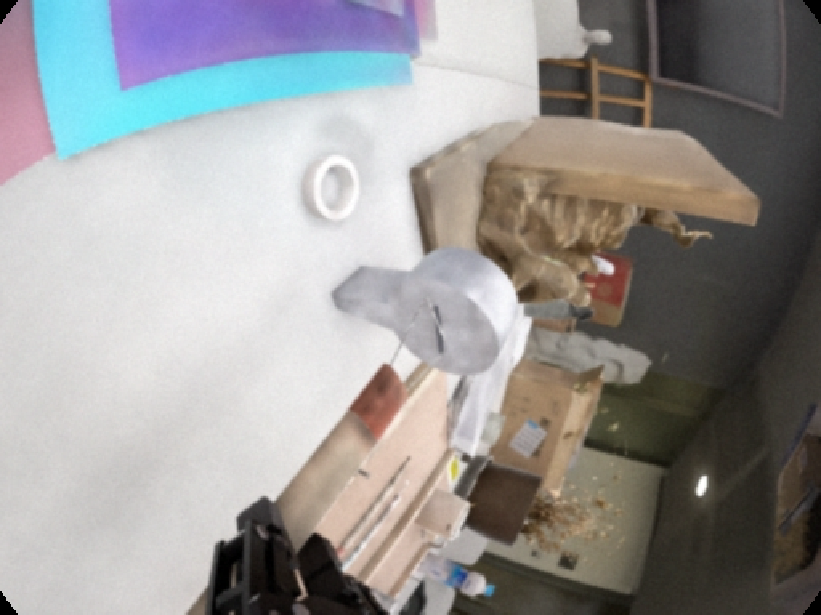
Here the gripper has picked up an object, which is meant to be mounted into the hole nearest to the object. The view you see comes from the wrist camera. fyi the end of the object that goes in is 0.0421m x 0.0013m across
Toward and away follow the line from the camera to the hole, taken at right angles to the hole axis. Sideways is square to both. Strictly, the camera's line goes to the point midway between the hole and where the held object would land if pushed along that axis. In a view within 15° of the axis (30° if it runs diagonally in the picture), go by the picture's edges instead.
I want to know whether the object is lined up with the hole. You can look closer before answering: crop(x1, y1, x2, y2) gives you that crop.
crop(170, 230, 490, 550)
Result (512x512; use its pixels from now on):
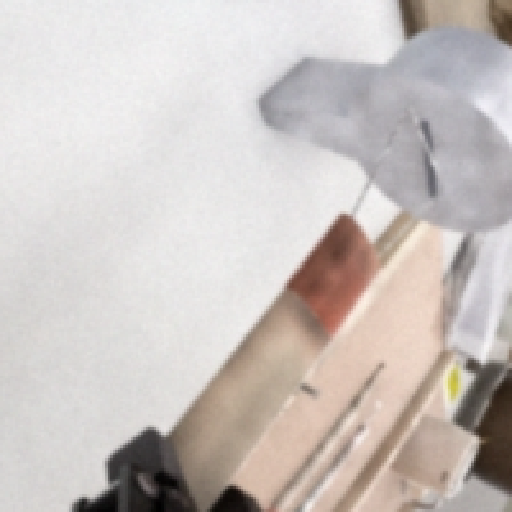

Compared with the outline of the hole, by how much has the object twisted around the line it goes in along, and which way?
Anticlockwise, 14.3°.

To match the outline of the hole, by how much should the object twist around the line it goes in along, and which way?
Clockwise, 14.3°.

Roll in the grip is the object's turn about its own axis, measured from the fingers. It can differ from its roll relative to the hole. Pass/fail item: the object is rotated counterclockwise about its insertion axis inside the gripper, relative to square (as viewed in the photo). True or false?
False

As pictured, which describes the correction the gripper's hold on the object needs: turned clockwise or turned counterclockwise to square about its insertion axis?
It needs to be turned counterclockwise.

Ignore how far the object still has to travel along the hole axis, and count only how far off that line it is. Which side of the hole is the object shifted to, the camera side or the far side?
The camera side, 11.9 mm.

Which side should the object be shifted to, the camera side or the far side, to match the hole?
The far side, 11.9 mm.

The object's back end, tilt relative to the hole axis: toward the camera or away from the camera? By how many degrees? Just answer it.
Away, 0.5°

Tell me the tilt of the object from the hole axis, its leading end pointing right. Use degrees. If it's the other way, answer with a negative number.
-0.5

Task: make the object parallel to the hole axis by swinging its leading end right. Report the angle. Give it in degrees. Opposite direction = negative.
0.5

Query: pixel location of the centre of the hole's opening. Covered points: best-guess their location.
(429, 163)

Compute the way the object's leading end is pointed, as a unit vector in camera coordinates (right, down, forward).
[0.50, -0.61, 0.62]

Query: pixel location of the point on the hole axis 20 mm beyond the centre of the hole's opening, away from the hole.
(406, 197)

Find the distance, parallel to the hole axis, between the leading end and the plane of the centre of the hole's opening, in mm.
3.8 mm

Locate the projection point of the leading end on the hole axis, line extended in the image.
(425, 169)

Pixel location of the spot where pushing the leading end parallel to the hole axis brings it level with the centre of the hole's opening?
(432, 142)
